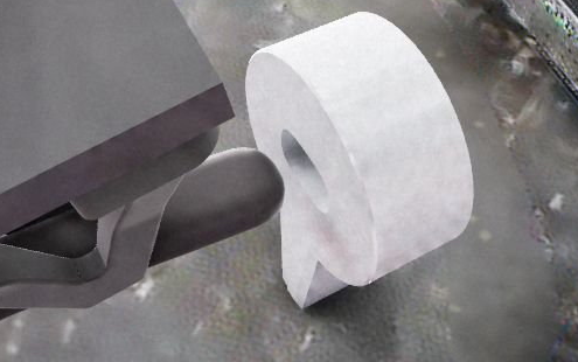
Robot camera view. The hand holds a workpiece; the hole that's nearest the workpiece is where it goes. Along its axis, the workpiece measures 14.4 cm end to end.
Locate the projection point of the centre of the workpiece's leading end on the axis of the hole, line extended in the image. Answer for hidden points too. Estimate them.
(283, 180)
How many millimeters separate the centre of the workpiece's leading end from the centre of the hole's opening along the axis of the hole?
5 mm
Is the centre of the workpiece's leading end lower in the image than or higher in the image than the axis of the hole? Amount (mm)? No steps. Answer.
Higher, 2 mm
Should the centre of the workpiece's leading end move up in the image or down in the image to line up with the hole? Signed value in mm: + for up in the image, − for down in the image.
-2
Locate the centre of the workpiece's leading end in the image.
(278, 174)
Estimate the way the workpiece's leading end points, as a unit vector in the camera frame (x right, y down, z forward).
[0.86, -0.32, 0.39]
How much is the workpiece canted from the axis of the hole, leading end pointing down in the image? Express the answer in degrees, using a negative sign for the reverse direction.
3.5
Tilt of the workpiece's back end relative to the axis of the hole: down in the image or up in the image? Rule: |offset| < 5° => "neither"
neither
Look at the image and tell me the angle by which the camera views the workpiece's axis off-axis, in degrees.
72.1°
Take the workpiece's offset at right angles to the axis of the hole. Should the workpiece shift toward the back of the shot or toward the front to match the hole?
Toward the front
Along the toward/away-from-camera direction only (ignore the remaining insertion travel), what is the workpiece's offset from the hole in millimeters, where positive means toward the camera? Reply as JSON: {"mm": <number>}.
{"mm": -2}
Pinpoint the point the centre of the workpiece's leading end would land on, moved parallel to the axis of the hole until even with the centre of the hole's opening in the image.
(298, 165)
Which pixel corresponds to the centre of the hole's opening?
(304, 170)
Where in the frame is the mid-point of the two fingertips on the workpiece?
(92, 256)
